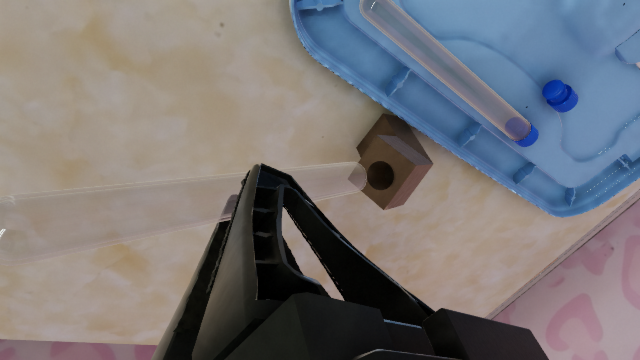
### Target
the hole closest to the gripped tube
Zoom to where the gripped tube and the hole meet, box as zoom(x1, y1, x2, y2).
zoom(300, 110, 440, 250)
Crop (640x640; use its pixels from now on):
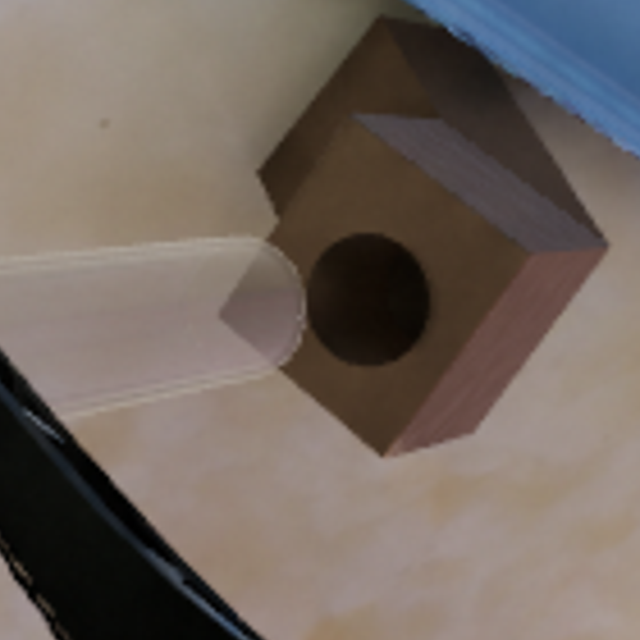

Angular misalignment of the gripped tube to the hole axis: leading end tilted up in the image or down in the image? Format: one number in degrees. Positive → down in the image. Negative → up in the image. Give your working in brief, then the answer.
Leading end at [242, 307]
30 mm back along its center line: [91, 330]
If it were straight, that would be at [91, 324]
The difference has a component of 6.0 px down in the image
At about 10.75 px/mm, that's 6.0 / 10.75 = 0.6 mm
Its back end leans asin(0.6 / 30) = 1° that way, so its leading end points up in the image
Answer: -1
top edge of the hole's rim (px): [358, 233]
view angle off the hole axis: 24°
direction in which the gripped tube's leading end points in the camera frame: [0.53, -0.08, 0.84]
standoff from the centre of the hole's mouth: 28.2 mm
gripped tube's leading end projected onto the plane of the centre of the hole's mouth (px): [353, 294]
